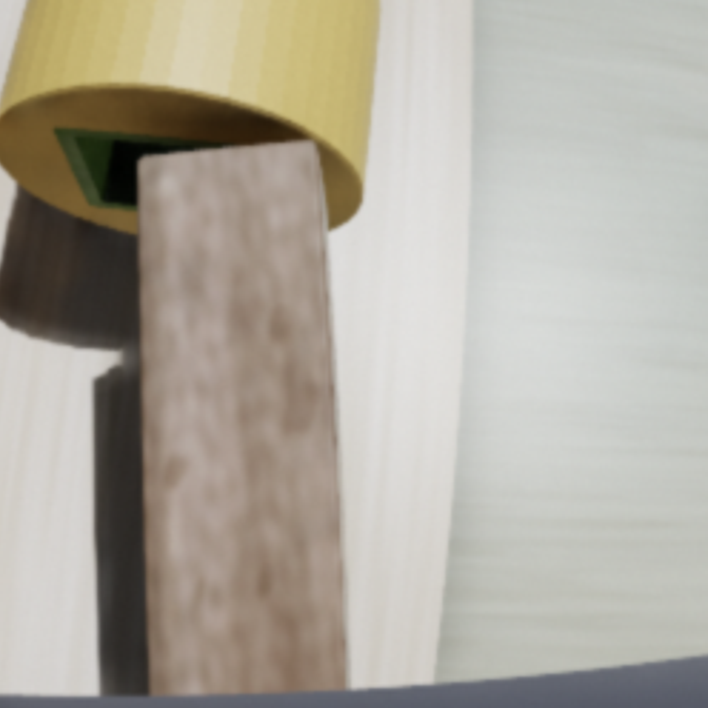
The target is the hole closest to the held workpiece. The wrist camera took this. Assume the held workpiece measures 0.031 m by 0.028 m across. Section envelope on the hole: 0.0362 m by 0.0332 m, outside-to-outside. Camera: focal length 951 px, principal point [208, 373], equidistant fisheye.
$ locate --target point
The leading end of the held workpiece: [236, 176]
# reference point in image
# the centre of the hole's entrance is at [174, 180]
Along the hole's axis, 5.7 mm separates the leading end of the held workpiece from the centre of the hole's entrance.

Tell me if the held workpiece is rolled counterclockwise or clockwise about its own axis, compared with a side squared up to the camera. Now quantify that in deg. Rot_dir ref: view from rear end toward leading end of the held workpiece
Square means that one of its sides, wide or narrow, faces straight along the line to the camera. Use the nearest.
7 deg counterclockwise

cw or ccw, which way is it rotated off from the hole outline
ccw

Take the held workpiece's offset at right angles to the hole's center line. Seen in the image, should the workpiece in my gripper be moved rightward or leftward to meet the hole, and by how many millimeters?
Leftward, 11.8 mm

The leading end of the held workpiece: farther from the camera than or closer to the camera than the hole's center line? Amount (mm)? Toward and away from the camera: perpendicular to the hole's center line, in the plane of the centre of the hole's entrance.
19.7 mm closer

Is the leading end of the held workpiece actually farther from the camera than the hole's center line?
no

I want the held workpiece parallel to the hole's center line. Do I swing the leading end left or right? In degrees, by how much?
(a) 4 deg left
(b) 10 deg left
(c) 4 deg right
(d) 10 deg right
d

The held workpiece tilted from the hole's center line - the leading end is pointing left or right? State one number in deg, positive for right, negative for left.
-10

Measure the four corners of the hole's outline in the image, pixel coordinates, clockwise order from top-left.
[73, 136], [261, 154], [263, 220], [101, 202]

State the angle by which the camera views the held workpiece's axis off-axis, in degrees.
67

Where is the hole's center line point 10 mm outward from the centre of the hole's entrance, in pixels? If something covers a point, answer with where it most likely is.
[166, 225]

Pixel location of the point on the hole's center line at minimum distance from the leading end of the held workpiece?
[169, 205]

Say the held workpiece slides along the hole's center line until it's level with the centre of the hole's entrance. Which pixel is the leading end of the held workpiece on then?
[241, 149]

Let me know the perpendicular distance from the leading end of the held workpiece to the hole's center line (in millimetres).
23.0
